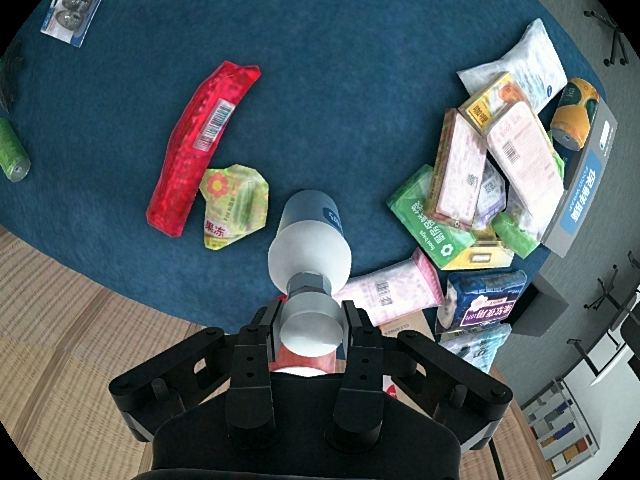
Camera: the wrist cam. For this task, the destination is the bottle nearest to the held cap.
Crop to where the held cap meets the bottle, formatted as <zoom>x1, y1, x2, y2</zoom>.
<zoom>260, 250, 370, 360</zoom>
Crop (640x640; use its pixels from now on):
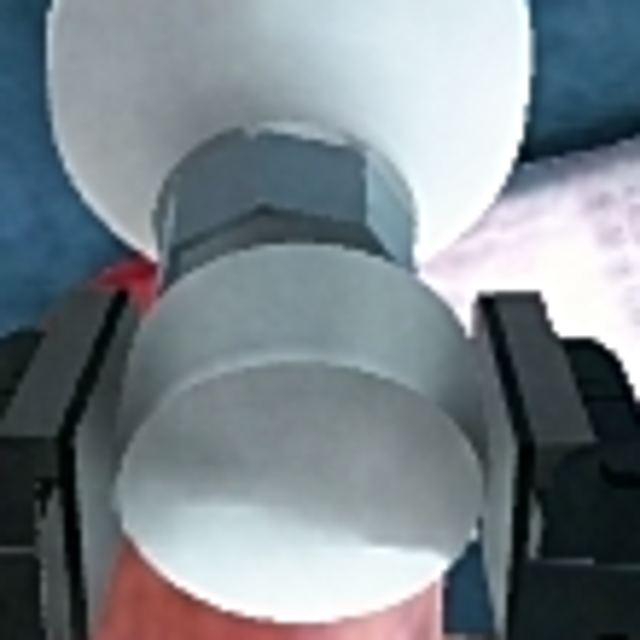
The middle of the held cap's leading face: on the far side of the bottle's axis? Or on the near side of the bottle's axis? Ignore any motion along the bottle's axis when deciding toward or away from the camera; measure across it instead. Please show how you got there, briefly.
Leading end at (302, 387), bottle at (284, 309)
Gap along the axis ≈ 16.4 mm
Pushed straight on, it lands at (302, 282)
Its miss has a component of 27.1 px to the near side
Scale that way ≈ 6.57 px/mm
Offset = 27.1 / 6.57 = 4.1 mm
Final answer: Near side
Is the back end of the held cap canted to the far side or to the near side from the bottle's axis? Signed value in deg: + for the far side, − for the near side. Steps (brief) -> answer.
Leading end at (302, 387)
10 mm back along its center line: (301, 451)
If it were straight, that would be at (302, 459)
The difference has a component of 7.4 px to the near side
At about 6.72 px/mm, that's 7.4 / 6.72 = 1.1 mm
Its back end leans asin(1.1 / 10) = 6° that way, so its leading end points to the far side
Final answer: -6
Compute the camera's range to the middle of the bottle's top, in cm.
16.8 cm
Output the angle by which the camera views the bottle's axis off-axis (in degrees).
43 degrees
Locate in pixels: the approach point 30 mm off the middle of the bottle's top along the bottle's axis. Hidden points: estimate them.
(281, 513)
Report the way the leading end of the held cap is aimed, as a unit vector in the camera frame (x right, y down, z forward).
[-0.02, -0.38, 0.93]
